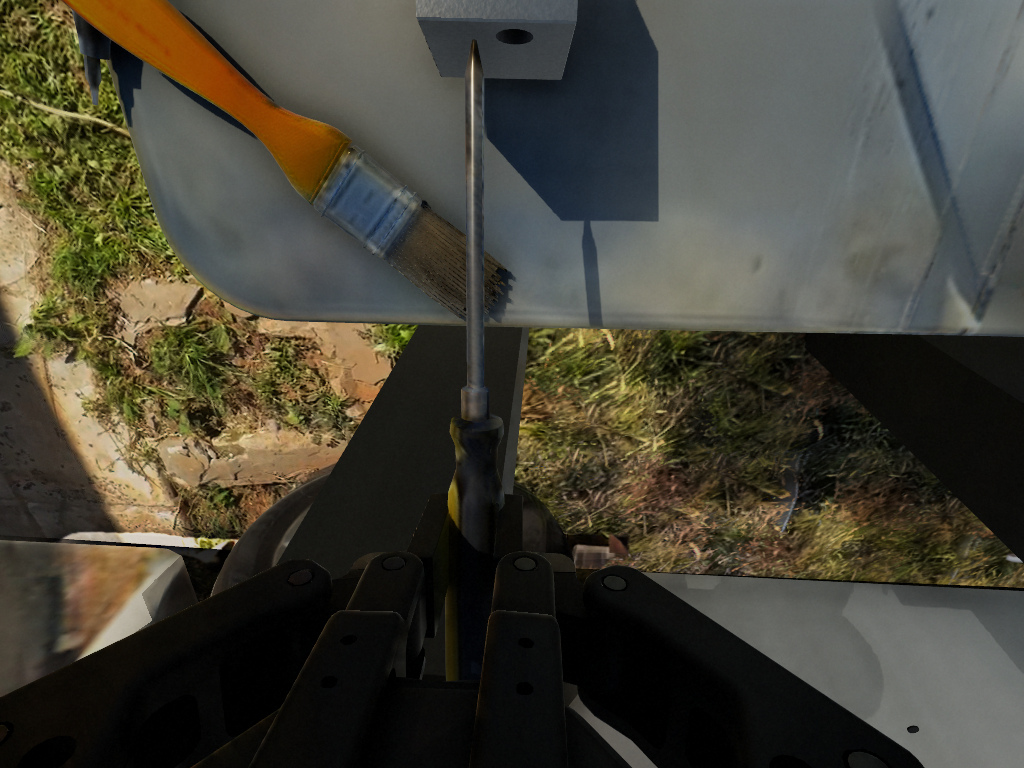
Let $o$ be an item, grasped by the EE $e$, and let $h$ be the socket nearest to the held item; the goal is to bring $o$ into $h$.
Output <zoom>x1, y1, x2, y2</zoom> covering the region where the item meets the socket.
<zoom>340, 0, 550, 210</zoom>
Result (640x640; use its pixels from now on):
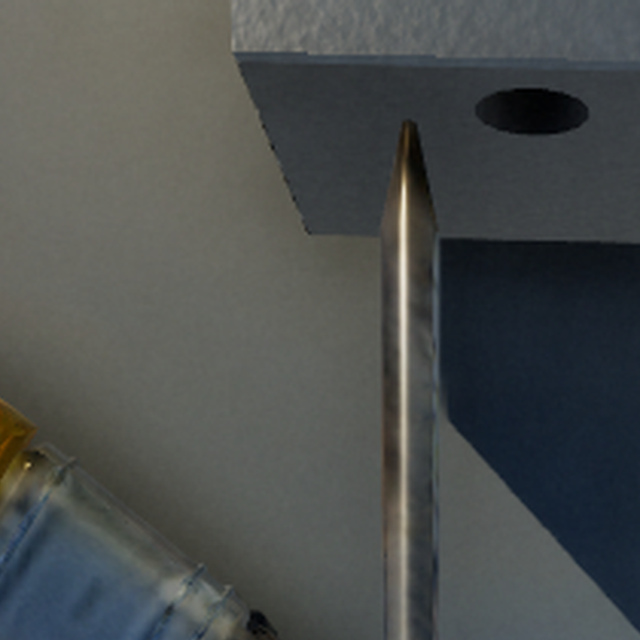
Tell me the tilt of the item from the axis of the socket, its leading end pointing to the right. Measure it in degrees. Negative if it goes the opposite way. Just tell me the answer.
0
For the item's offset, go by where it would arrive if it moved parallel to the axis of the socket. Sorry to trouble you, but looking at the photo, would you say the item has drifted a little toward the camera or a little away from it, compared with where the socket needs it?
toward
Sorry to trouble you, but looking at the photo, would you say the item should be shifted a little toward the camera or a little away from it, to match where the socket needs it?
away
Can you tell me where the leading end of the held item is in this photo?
[409, 123]
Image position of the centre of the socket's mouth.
[532, 112]
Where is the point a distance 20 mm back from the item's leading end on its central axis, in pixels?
[408, 399]
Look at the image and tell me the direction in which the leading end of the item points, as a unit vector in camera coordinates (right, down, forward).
[0.02, -0.98, -0.21]
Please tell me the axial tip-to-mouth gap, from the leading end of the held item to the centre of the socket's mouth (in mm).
2.1
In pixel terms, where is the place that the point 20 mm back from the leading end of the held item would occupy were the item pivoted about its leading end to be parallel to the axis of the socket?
[407, 401]
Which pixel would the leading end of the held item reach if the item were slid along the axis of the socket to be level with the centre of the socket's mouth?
[409, 93]
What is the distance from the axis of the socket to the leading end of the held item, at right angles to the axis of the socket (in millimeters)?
10.0
